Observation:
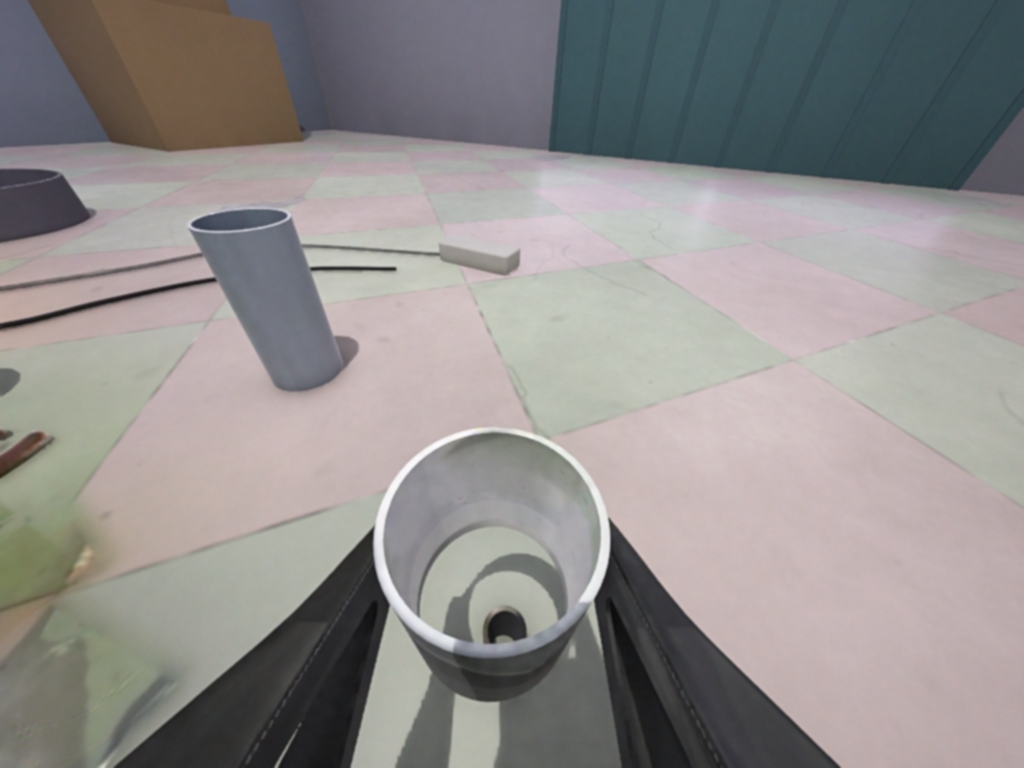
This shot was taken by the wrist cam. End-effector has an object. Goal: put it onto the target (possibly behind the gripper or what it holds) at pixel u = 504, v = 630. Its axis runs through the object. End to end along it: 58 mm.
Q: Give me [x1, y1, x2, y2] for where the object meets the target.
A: [370, 450, 670, 750]
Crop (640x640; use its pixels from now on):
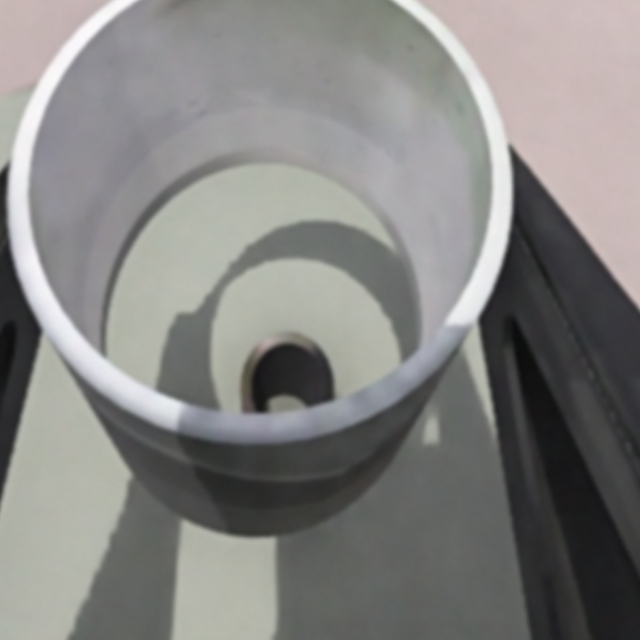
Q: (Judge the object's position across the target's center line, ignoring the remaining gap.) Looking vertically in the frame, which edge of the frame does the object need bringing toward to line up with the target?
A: The bottom edge
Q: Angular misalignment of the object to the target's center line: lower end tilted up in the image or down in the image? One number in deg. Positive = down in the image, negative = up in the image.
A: -1
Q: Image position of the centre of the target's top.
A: [287, 384]
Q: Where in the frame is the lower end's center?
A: [263, 313]
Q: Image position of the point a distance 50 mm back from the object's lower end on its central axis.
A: [264, 169]
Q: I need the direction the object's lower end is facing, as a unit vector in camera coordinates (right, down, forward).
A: [-0.04, 0.75, 0.66]
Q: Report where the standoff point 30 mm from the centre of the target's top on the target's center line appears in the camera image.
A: [290, 328]
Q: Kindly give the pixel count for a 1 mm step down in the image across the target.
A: 6.3
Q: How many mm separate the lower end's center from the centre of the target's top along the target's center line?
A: Hard to tell when looking along the axis: probably 19 to 37 mm. A side view would help.
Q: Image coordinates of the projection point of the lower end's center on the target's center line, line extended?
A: [291, 323]
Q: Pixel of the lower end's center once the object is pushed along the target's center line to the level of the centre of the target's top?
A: [263, 375]
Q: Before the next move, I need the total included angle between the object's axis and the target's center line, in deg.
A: 1°
